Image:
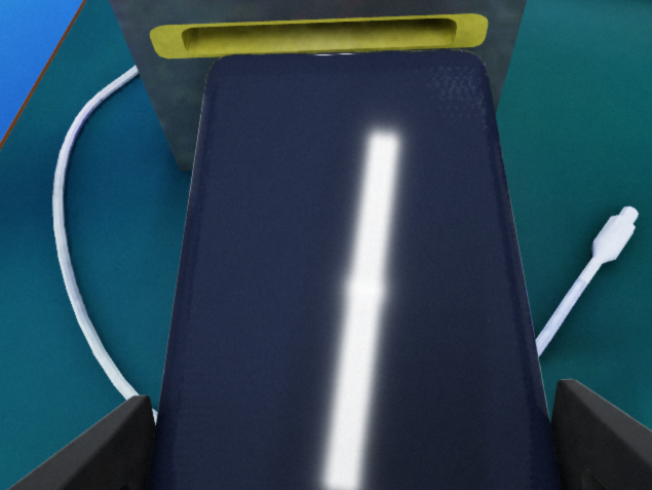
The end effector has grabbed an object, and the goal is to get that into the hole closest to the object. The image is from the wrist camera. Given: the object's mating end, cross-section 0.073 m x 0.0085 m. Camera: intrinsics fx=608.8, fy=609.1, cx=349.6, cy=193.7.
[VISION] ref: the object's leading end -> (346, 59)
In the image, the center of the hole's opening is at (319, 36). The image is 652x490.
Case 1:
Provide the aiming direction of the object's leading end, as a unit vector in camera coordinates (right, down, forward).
[-0.01, -0.85, 0.52]
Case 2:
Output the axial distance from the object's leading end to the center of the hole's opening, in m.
0.0069 m
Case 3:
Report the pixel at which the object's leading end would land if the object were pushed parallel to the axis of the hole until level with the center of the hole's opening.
(345, 41)
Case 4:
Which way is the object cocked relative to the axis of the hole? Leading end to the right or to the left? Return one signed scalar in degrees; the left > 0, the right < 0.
-1
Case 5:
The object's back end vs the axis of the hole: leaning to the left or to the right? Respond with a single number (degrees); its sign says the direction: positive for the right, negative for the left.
-1
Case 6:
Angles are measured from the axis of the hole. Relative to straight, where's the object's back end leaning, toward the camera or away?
It's leaning away from the camera.
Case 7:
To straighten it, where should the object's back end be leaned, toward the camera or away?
It should be leaned toward the camera.
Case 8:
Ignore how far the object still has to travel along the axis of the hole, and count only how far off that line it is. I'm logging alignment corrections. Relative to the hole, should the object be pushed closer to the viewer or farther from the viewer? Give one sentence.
It should be pushed closer to the viewer.
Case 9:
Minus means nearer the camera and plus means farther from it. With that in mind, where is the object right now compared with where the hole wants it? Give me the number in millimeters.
+2.0 mm
